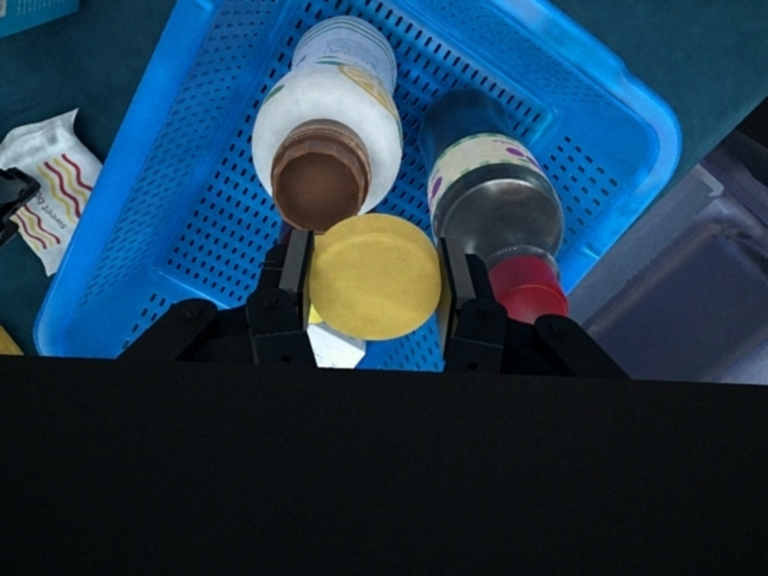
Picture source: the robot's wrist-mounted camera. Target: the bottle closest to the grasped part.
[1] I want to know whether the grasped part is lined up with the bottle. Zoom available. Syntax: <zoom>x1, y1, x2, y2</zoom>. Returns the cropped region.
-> <zoom>280, 100, 580, 400</zoom>
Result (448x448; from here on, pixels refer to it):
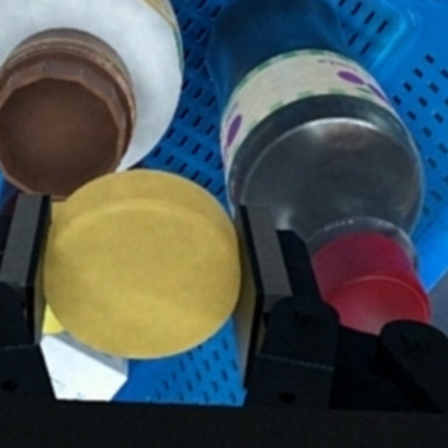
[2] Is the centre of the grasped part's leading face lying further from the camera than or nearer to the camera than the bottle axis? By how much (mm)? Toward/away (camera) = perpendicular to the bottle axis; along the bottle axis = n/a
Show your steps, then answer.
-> Leading end at (142,248), bottle at (56,138)
Gap along the axis ≈ 45.1 mm
Pushed straight on, it lands at (143,163)
Its miss has a component of 14.2 px further from the camera
Scale that way ≈ 3.7 px/mm
Offset = 14.2 / 3.7 = 3.8 mm
Answer: 3.8 mm further
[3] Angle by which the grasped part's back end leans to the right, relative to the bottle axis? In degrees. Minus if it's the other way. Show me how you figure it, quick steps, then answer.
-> Leading end at (142,248)
10 mm back along its center line: (141,276)
If it were straight, that would be at (141,271)
The difference has a component of 0.6 px to the right
At about 4.88 px/mm, that's 0.6 / 4.88 = 0.1 mm
Its back end leans asin(0.1 / 10) = 1° that way, so its leading end points to the left
Answer: 1
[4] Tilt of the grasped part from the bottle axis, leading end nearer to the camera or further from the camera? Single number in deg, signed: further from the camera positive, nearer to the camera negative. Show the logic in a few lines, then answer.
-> If it were straight, the grasped part would be seen about 28° from end-on
It's seen about 35° from end-on
Its back end leans 35 - 28 = 7° further from the camera, so its leading end points nearer to the camera
Answer: -7
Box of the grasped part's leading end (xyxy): [48, 166, 237, 321]
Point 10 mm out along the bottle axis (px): (52,154)
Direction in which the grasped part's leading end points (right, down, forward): [0.00, -0.60, 0.80]
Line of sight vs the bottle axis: 23 degrees
